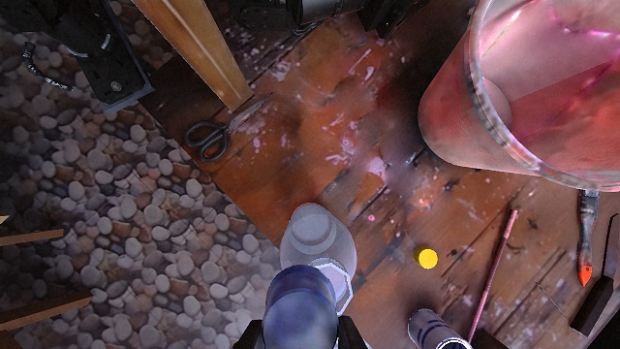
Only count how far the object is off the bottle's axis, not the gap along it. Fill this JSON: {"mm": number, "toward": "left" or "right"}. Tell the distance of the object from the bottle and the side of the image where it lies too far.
{"mm": 13, "toward": "left"}
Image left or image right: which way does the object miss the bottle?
Image left
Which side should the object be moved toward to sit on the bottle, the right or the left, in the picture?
right
